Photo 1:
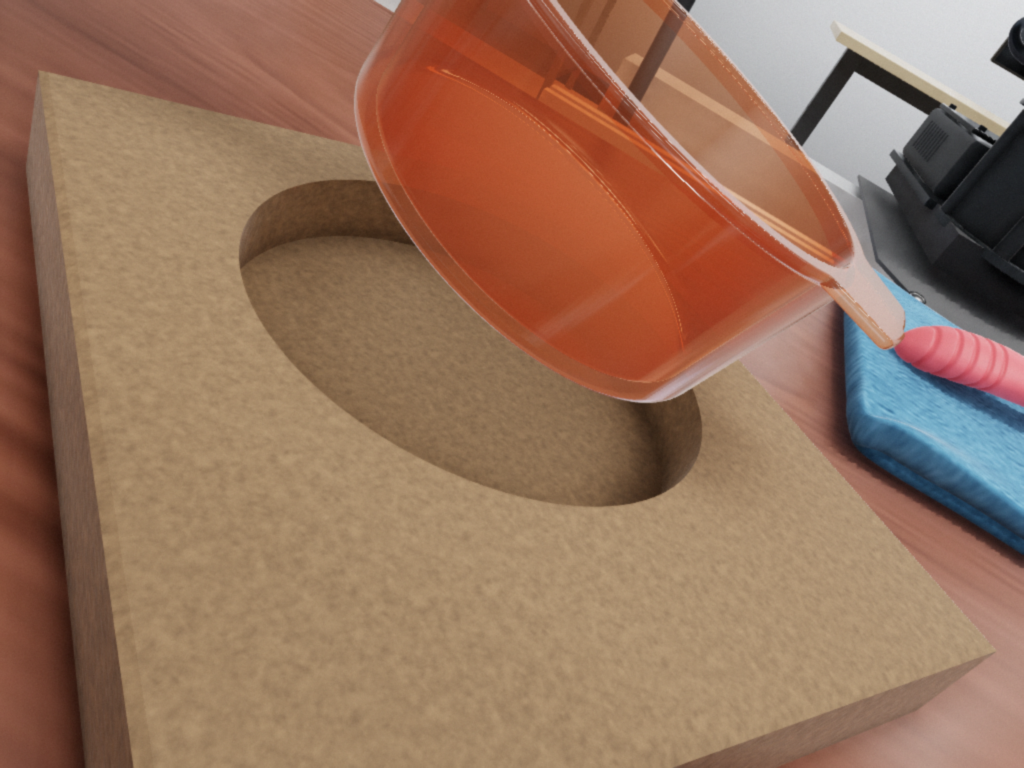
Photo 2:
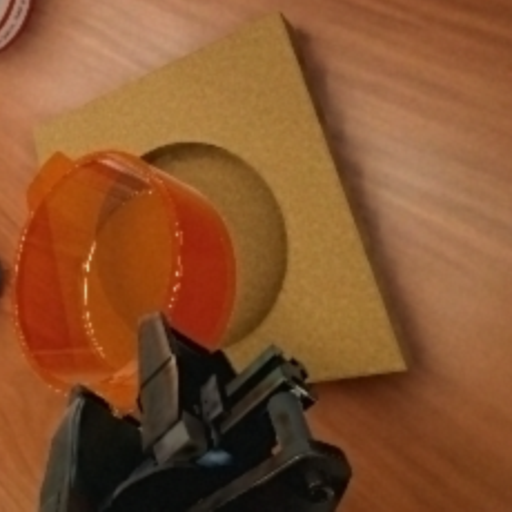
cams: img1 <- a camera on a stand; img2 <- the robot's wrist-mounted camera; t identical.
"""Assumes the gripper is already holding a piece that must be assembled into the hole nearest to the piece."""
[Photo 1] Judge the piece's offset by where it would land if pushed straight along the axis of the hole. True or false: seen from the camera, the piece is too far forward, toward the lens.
False
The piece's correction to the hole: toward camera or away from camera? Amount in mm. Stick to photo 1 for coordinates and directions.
Toward camera, 16.2 mm.
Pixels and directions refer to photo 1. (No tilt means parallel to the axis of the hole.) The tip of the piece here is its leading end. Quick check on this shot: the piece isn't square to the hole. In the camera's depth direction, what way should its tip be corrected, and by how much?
Toward the camera, 3°
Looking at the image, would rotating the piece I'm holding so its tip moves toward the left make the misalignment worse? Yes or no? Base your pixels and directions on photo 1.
Yes
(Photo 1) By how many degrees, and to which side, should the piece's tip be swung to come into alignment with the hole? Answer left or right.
15 degrees, right
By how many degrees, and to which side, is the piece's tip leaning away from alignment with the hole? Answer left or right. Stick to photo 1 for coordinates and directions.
15 degrees, left
